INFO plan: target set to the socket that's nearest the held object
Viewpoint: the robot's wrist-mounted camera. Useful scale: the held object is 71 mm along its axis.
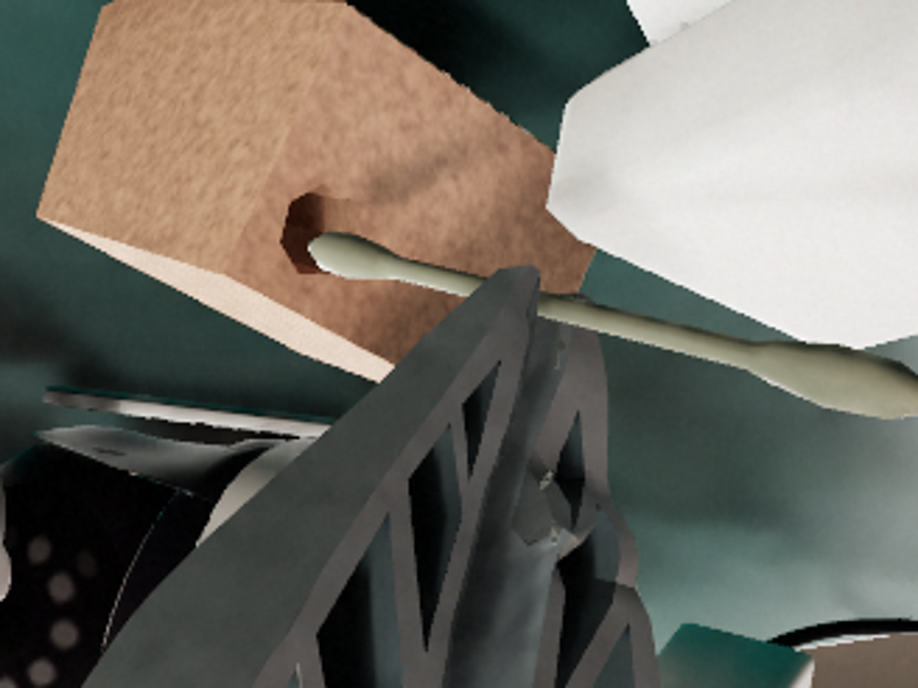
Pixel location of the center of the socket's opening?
(319, 231)
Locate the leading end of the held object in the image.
(316, 247)
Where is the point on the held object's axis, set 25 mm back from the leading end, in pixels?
(471, 286)
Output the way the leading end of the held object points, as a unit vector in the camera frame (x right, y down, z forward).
[-0.55, -0.18, 0.82]
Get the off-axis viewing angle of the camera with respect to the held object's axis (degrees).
35
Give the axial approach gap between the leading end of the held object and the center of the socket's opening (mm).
8.4
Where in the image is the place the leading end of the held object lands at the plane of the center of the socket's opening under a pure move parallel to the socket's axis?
(273, 235)
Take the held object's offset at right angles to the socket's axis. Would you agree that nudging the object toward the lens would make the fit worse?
Yes
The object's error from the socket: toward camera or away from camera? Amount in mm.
Toward camera, 5.8 mm.
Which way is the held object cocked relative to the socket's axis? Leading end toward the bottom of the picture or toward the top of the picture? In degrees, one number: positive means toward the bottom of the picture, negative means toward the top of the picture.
0
